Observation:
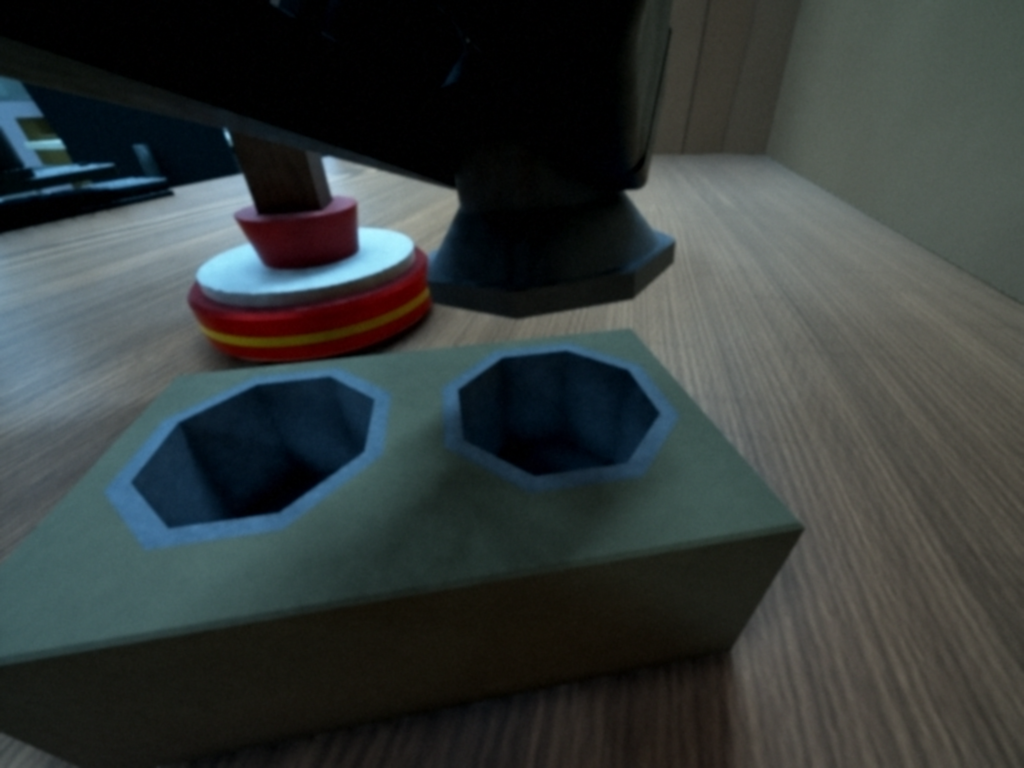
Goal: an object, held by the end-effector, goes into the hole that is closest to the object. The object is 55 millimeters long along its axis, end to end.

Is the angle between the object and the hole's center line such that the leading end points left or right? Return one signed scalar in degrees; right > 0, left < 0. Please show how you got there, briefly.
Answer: Leading end at (544, 270)
20 mm back along its center line: (533, 128)
If it were straight, that would be at (546, 127)
The difference has a component of 12.9 px left
At about 7.25 px/mm, that's 12.9 / 7.25 = 1.8 mm
Its top leans asin(1.8 / 20) = 5° that way, so its leading end points right
Answer: 5
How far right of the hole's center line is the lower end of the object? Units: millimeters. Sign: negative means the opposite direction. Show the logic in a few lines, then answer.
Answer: Leading end at (544, 270), hole at (553, 400)
Gap along the axis ≈ 26.8 mm
Pushed straight in, it lands at (542, 399)
Its miss has a component of 11.4 px left
Scale that way ≈ 4.97 px/mm
Offset = 11.4 / 4.97 = 2.3 mm
Answer: -2.3
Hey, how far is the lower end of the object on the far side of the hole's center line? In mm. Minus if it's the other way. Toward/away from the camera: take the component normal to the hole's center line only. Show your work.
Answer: Leading end at (544, 270), hole at (553, 400)
Gap along the axis ≈ 26.8 mm
Pushed straight in, it lands at (542, 399)
Its miss has a component of 1.0 px away from the camera
Scale that way ≈ 2.99 px/mm
Offset = 1.0 / 2.99 = 0.3 mm
Answer: 0.3
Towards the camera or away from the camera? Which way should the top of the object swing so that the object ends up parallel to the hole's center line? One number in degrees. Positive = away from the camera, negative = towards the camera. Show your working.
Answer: If it were straight, the object would be seen about 71° from end-on
It's seen about 73° from end-on
Its top leans 73 - 71 = 2° away from the camera, so its leading end points towards the camera
Answer: -2
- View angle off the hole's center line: 53 deg
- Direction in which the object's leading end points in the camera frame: [0.12, 0.84, 0.53]
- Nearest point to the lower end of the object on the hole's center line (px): (558, 270)
